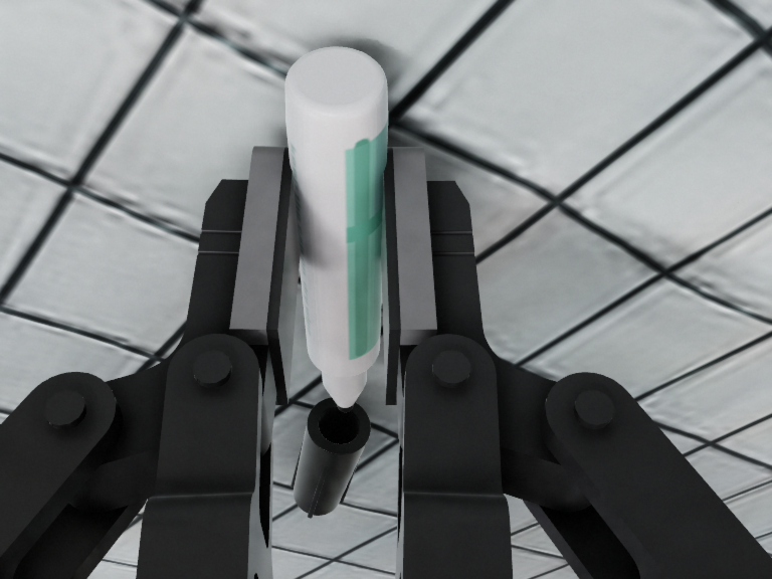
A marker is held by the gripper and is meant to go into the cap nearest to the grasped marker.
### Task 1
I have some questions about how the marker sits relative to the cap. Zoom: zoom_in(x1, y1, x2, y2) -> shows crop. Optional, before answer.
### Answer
zoom_in(270, 320, 410, 460)
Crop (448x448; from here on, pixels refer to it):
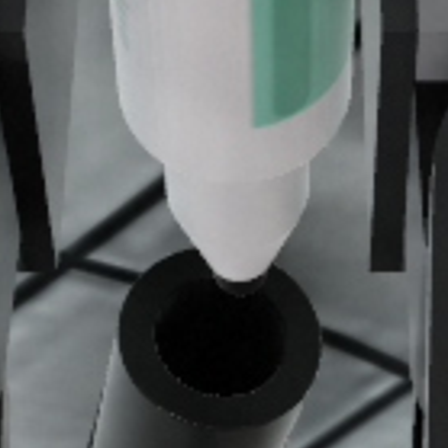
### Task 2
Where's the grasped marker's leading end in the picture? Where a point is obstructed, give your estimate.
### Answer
[240, 271]
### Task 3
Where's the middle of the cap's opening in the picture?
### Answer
[221, 334]
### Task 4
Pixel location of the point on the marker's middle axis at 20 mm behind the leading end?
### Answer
[236, 138]
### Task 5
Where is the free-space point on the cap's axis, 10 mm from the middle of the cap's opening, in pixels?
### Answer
[241, 272]
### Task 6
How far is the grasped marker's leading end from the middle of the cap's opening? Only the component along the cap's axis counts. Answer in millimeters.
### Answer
9.9 mm
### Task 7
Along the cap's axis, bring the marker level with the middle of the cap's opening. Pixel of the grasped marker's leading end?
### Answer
[220, 333]
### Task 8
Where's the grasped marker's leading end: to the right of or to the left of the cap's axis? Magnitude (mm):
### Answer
0.1 mm left
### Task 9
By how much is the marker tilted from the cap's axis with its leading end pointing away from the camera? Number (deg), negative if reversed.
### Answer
4
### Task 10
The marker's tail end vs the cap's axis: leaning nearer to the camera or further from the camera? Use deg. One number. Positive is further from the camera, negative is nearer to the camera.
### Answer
-4
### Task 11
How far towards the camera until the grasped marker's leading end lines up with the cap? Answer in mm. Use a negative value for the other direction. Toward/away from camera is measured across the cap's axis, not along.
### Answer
0.1
